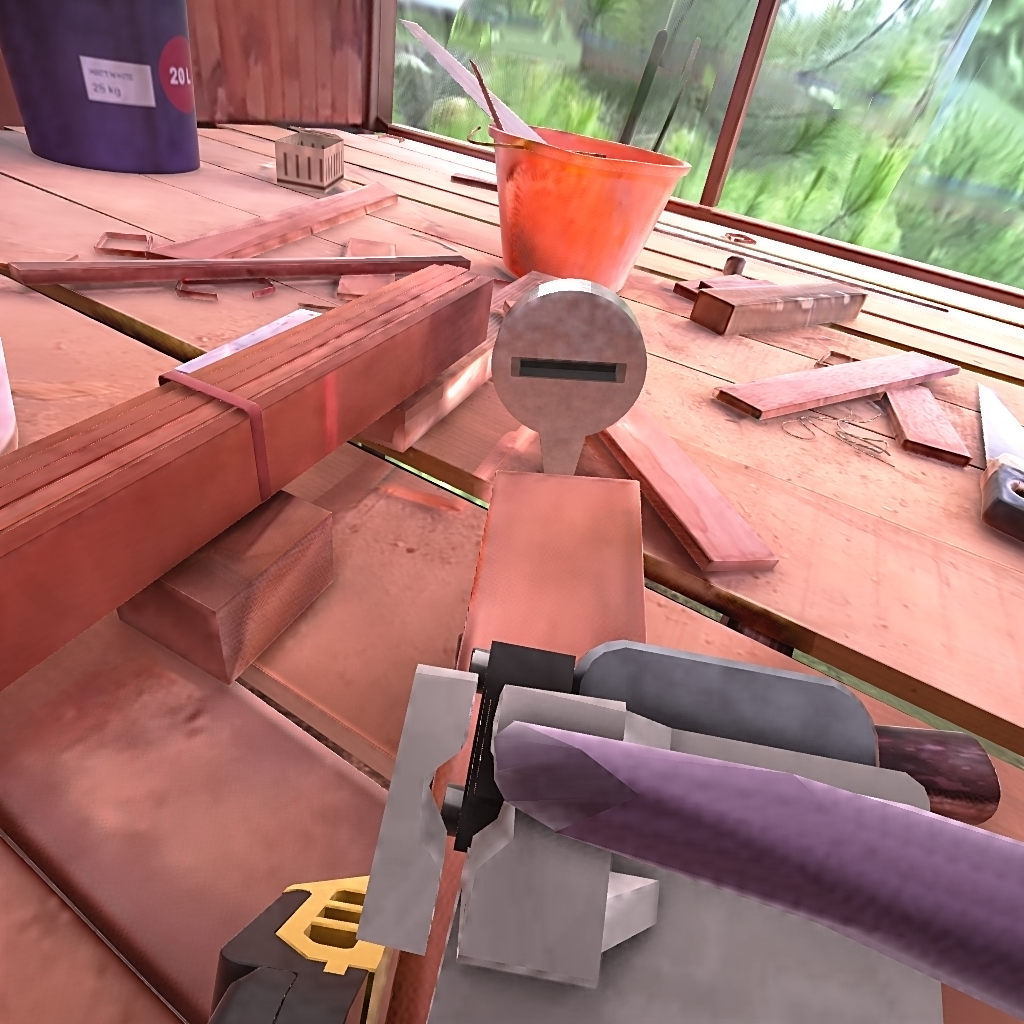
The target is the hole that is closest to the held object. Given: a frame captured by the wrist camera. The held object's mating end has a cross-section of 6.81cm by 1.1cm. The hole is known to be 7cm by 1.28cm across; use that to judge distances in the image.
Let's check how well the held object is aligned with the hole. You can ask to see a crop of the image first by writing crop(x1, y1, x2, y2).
crop(330, 250, 780, 700)
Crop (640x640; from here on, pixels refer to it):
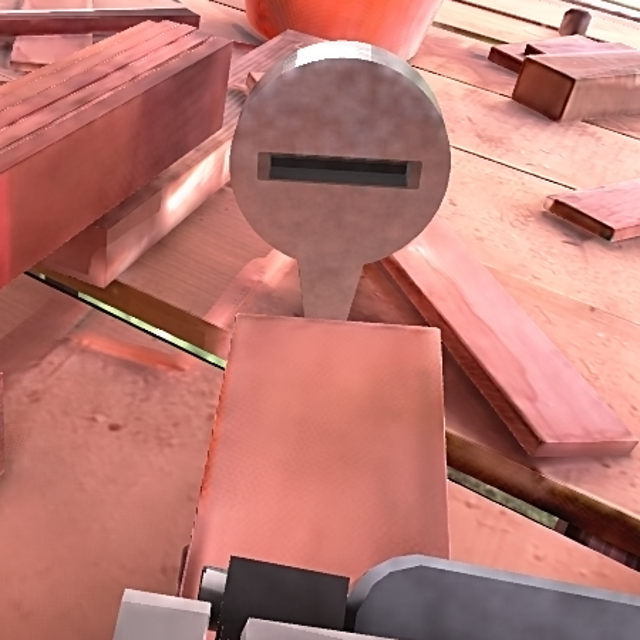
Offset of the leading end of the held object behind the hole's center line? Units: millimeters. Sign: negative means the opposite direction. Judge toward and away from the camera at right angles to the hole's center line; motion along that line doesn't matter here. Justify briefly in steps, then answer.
Leading end at (336, 331), hole at (338, 170)
Gap along the axis ≈ 162.6 mm
Pushed straight in, it lands at (339, 151)
Its miss has a component of 19.4 px toward the viewer
Scale that way ≈ 1.94 px/mm
Offset = 19.4 / 1.94 = 10.0 mm
Final answer: -10.0
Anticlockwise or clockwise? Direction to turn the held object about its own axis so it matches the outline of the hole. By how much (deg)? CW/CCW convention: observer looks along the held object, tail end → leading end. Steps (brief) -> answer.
Across its leading end, its midline runs from (236, 323) to (437, 339)
Matched to the hole, that would run from (236, 324) to (437, 339)
So it's rolled about 0°
Final answer: 0°
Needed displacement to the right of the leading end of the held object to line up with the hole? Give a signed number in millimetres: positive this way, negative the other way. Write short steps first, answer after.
Leading end at (336, 331), hole at (338, 170)
Gap along the axis ≈ 162.6 mm
Pushed straight in, it lands at (339, 151)
Its miss has a component of 0.7 px to the right
Scale that way ≈ 2.03 px/mm
Offset = 0.7 / 2.03 = 0.3 mm
Final answer: -0.3
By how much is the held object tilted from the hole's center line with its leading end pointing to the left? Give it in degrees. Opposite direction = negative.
-1
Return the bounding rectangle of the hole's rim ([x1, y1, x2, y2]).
[268, 154, 411, 187]
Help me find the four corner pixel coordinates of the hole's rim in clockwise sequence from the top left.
(269, 154), (411, 162), (407, 187), (268, 178)
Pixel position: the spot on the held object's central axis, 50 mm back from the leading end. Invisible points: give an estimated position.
(331, 436)
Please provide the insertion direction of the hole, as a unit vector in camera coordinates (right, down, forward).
[0.08, -0.58, 0.81]
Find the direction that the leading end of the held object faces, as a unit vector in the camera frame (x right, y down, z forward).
[0.10, -0.65, 0.75]
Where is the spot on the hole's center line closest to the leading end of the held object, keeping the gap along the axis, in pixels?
(334, 356)
